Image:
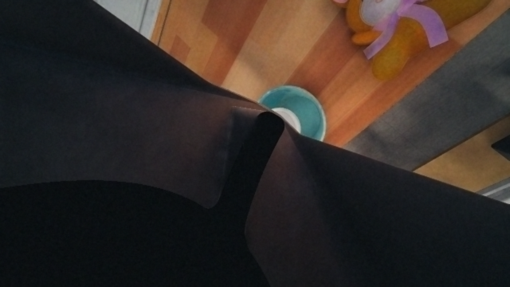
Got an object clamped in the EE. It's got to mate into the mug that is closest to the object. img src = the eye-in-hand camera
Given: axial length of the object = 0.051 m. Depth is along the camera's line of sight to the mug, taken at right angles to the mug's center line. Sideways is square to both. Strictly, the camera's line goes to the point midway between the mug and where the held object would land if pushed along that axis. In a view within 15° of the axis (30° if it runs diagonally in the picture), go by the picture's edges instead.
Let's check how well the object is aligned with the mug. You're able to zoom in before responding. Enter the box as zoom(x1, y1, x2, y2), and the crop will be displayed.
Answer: zoom(190, 50, 340, 200)
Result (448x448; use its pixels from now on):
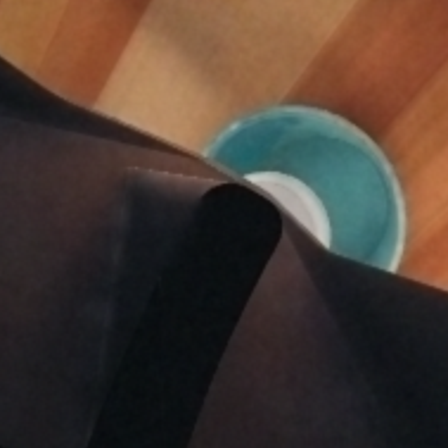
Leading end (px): [268, 235]
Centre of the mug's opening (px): [282, 226]
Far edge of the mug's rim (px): [199, 269]
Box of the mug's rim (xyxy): [187, 113, 397, 329]
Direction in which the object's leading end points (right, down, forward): [0.42, -0.23, 0.88]
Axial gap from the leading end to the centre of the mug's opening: 10.9 mm
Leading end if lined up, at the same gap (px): [267, 234]
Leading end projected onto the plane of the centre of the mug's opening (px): [282, 227]
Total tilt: 3 degrees
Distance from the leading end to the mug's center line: 0.2 mm
